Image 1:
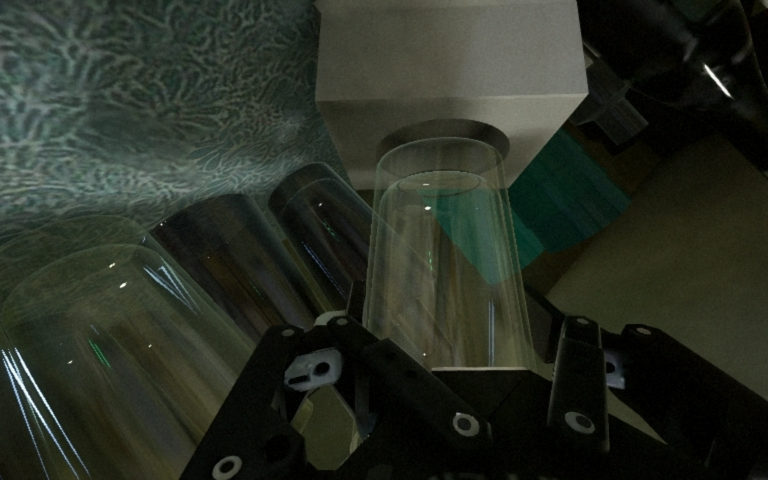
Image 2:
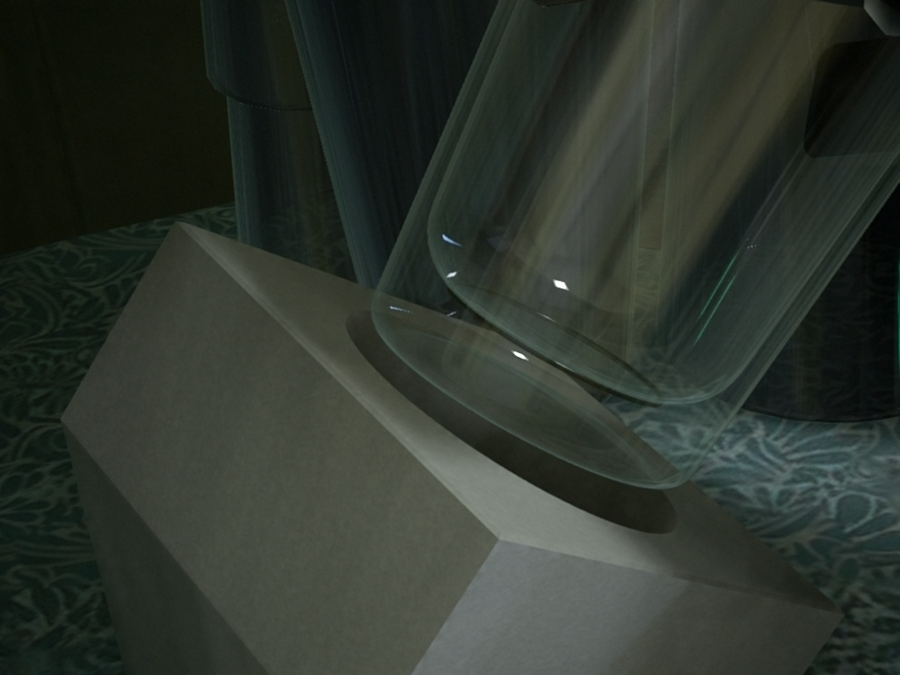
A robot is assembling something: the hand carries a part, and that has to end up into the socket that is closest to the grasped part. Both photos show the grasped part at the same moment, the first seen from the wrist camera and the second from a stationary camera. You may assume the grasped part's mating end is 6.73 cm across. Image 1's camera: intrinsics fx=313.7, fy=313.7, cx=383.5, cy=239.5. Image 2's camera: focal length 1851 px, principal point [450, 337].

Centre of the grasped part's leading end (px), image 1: [437, 162]
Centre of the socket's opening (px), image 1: [440, 156]
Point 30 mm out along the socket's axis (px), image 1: [441, 211]
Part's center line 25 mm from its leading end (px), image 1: [438, 208]
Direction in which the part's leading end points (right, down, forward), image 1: [-0.01, -0.99, 0.15]
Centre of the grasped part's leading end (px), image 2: [522, 404]
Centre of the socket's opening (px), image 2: [513, 417]
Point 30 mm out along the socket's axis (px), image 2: [605, 274]
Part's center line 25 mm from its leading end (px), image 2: [590, 280]
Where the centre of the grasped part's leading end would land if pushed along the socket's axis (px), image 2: [514, 416]
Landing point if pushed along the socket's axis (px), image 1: [437, 157]
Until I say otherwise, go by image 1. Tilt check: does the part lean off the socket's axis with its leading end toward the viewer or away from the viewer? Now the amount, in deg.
Toward, 3.8°
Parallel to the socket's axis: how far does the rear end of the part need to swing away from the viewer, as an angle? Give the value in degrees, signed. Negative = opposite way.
-3.8
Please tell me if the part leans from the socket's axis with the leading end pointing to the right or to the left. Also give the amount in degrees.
Left, 0.8°
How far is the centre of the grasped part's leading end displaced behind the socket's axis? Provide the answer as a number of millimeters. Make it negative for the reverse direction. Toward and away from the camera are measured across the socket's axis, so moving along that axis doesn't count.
0.9
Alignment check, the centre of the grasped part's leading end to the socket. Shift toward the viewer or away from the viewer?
Toward
